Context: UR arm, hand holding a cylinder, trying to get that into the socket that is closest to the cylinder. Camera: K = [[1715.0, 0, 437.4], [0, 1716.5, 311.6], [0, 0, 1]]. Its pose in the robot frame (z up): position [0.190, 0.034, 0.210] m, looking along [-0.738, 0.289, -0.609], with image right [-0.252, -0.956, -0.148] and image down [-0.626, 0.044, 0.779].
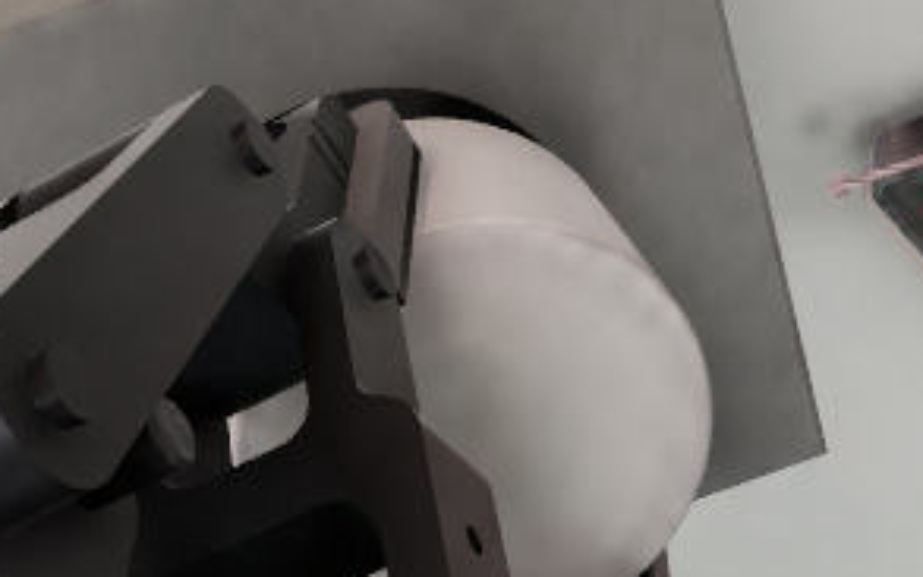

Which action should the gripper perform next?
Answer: Move the cylinder 4.4 mm left and 1.8 mm toward the camera. Then slide it straight in.
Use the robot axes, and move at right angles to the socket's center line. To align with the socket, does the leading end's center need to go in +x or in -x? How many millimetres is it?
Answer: 1.8 mm +x
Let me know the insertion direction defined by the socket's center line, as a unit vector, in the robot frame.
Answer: [-0.38, 0.40, -0.83]
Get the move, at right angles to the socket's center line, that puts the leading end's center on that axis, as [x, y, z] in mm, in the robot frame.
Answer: [1.8, 4.2, 1.2]
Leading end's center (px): (423, 315)
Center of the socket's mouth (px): (383, 305)
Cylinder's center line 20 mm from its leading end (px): (451, 382)
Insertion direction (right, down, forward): [-0.16, -0.39, 0.91]
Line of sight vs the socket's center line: 24°
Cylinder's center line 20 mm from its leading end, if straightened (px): (449, 381)
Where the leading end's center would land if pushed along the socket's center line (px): (419, 305)
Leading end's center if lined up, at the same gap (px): (386, 315)
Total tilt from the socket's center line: 1°
